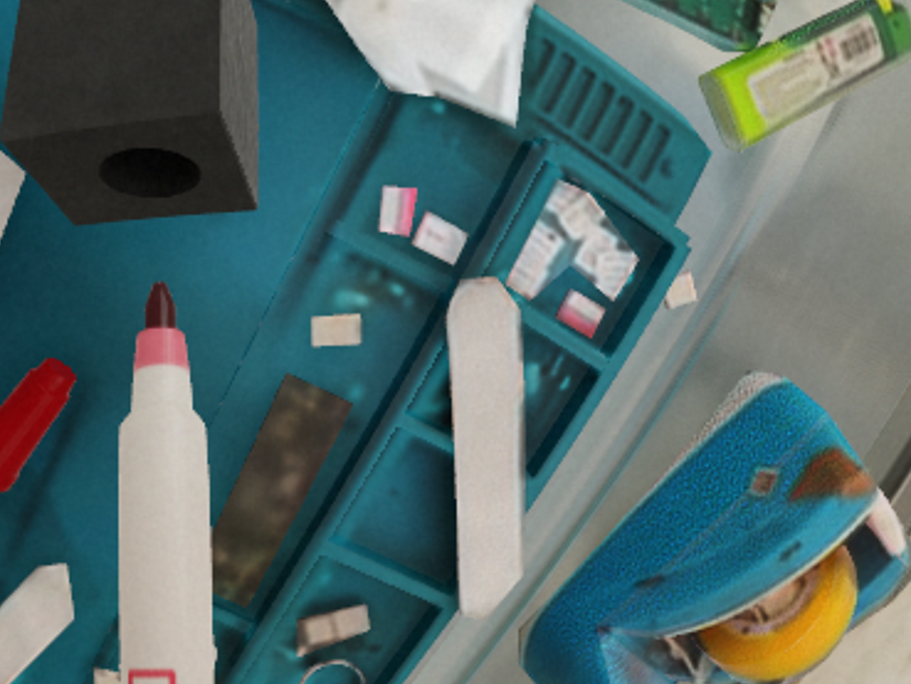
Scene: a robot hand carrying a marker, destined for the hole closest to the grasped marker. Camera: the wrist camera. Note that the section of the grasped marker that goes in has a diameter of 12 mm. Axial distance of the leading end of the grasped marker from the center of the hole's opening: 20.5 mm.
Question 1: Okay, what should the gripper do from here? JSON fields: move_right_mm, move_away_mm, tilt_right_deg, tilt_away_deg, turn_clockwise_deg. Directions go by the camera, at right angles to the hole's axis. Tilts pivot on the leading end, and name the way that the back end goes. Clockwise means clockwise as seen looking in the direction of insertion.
{"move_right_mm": -2.3, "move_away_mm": 4.6, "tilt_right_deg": -4, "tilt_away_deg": 2, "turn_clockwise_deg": 0}
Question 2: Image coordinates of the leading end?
(159, 281)
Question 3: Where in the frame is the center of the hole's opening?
(149, 174)
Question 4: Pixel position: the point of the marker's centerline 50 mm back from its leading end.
(166, 636)
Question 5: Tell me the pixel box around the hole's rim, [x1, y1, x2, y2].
[98, 147, 201, 197]
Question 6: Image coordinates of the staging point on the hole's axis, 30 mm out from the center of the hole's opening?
(140, 353)
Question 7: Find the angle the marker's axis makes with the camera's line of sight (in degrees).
65 degrees
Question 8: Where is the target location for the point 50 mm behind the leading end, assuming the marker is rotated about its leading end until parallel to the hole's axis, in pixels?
(142, 636)
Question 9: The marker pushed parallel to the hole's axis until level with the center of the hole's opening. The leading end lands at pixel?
(165, 160)
